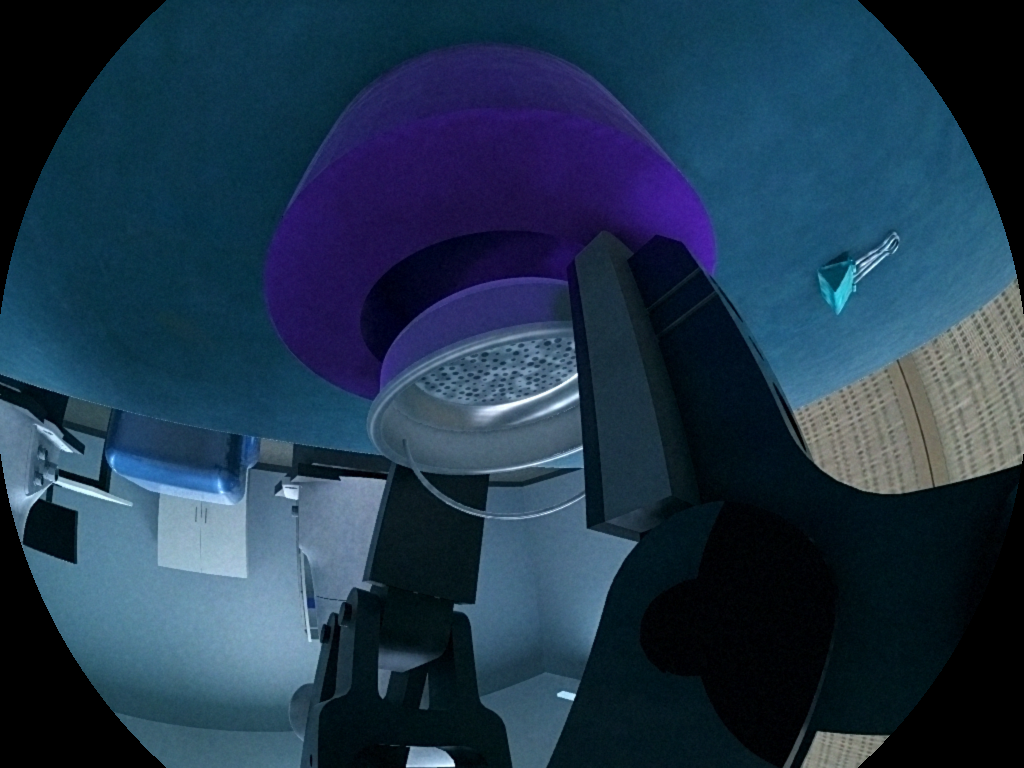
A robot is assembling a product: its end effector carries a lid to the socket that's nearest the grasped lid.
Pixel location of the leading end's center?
[505, 355]

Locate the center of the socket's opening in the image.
[496, 333]

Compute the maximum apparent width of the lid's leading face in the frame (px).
220

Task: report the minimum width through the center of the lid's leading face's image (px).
130

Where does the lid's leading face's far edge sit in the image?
[511, 404]

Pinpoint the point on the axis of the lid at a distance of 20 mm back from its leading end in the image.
[528, 452]

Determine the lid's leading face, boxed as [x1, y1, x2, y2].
[393, 271, 610, 407]

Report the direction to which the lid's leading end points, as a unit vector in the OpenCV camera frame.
[-0.19, -0.85, 0.50]

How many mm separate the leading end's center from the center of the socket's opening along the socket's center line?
5 mm

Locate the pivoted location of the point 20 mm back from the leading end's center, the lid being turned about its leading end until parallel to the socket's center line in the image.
[518, 457]

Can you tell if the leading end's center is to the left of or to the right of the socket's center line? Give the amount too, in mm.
1 mm right

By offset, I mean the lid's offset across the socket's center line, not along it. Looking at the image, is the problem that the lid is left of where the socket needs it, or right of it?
It's right of it.

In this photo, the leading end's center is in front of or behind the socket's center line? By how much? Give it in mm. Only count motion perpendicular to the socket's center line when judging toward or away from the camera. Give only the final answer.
0 mm

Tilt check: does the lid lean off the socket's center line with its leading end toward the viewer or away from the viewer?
away

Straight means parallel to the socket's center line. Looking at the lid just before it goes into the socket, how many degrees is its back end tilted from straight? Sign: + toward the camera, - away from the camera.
+5°
